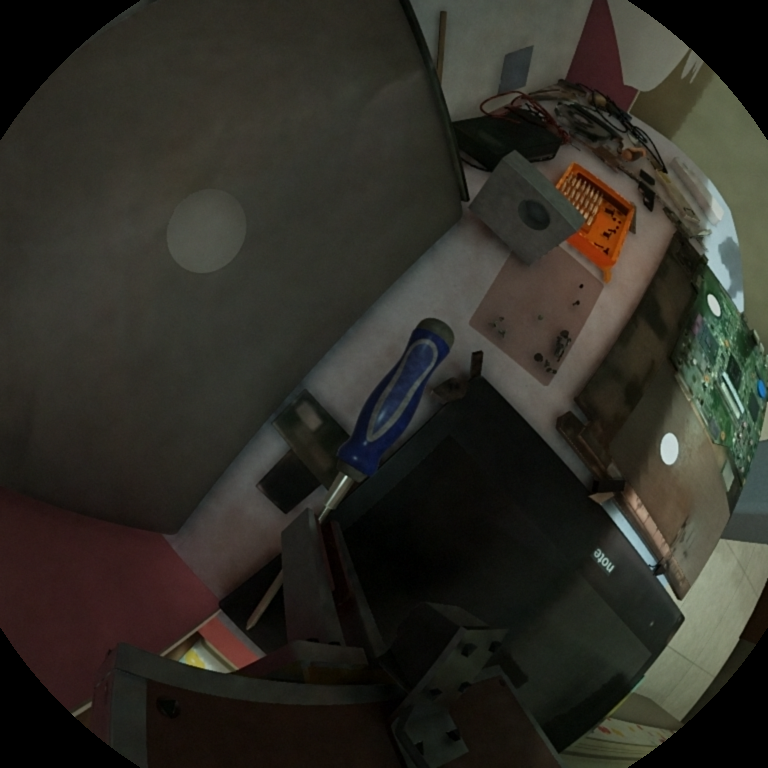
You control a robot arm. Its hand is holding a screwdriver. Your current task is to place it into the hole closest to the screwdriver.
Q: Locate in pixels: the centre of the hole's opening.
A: (533, 215)
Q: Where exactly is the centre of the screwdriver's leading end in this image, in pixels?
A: (440, 325)
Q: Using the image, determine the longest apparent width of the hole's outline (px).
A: 37
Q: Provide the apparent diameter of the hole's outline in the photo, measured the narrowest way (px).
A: 26
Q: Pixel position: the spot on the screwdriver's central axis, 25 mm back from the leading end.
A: (419, 361)
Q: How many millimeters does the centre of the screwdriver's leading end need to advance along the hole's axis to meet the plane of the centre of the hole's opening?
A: 122.9 mm
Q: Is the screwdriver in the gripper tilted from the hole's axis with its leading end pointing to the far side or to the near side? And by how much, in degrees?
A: 7 degrees to the far side
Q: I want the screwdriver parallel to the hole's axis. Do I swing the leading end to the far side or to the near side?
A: near side
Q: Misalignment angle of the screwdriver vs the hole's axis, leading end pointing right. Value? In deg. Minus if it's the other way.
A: -10
